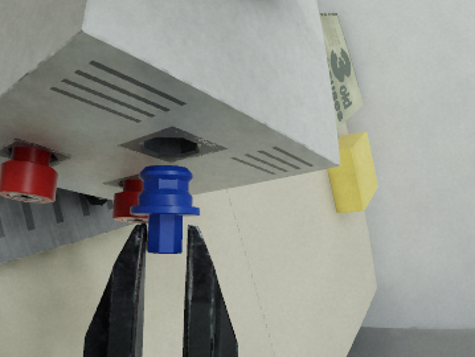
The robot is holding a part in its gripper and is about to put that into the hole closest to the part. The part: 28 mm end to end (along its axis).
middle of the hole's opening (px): (169, 147)
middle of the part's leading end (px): (166, 168)
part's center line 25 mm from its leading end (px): (164, 243)
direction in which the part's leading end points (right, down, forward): [0.02, -0.98, 0.21]
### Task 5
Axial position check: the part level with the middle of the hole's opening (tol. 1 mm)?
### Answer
no
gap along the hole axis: 0.008 m
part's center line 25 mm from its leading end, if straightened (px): (163, 243)
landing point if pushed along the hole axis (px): (166, 145)
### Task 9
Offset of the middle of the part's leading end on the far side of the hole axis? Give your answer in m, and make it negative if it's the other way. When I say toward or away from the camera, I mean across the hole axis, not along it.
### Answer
-0.002
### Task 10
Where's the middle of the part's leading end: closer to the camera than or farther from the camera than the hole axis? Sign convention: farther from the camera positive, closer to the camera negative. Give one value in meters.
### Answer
-0.002
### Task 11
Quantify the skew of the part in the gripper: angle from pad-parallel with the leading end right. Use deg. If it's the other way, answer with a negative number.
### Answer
-1
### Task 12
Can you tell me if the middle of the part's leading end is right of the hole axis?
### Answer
no
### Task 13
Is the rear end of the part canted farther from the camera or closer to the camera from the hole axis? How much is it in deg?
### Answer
farther, 7°
